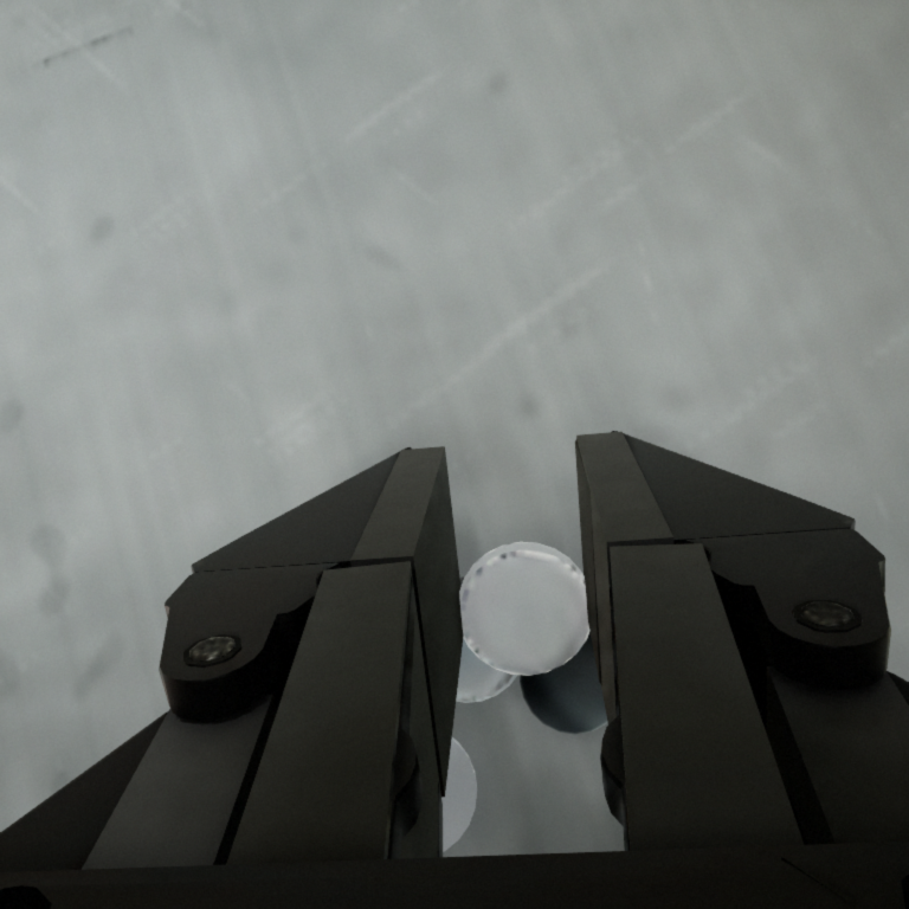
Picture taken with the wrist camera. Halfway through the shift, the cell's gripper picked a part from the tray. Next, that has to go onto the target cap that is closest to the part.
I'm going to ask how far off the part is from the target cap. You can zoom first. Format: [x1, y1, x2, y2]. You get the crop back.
[290, 400, 780, 890]
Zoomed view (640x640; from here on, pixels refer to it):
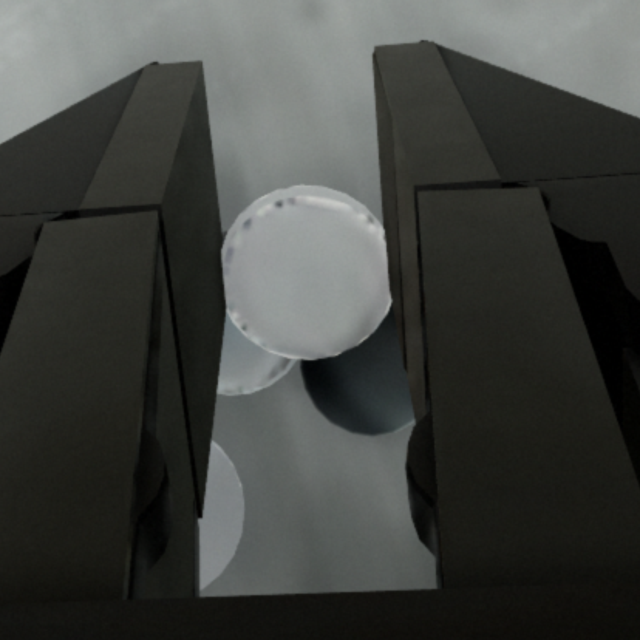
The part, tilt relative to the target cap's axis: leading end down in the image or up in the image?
Up
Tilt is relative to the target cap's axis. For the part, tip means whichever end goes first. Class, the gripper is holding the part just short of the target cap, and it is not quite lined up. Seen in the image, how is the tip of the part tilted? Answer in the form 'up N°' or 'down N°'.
up 18.7°
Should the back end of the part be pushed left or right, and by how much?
Left, 6.1°
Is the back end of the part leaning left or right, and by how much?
Right, 6.1°
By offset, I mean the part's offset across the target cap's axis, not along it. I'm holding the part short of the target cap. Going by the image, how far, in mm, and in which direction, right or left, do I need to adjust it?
9.9 mm, left
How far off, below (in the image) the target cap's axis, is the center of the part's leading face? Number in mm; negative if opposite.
-5.3
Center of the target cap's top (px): (229,312)
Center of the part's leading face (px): (306,269)
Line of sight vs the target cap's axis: 8.9°
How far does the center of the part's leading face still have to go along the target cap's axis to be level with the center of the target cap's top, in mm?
Hard to tell from nearly end-on: roughly 0 to 12 mm. A look from the side would help.
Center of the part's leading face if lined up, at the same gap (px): (217,318)
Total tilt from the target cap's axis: 19.8°
